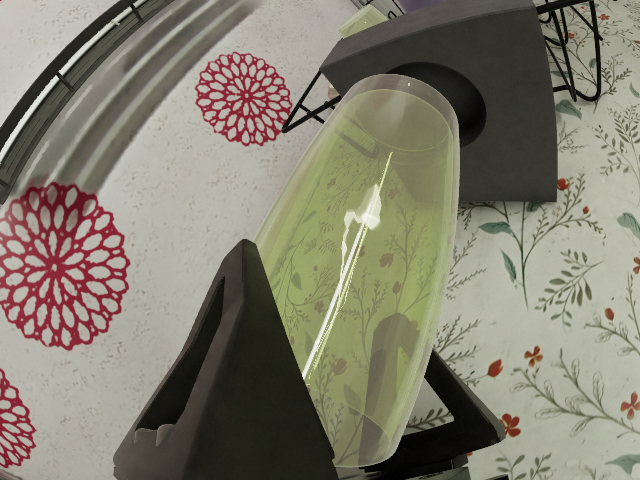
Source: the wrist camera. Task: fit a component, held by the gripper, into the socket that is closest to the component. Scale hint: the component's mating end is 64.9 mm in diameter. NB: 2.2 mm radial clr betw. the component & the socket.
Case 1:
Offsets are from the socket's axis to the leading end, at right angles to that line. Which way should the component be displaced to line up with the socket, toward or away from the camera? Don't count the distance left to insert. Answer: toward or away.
away
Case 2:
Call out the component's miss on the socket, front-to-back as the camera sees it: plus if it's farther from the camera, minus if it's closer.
-12.1 mm
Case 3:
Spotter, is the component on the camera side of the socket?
Yes
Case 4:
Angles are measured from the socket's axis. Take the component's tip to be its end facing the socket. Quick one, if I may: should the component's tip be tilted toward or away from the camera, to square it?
Away
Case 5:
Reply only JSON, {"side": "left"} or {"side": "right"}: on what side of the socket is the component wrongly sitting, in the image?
{"side": "left"}
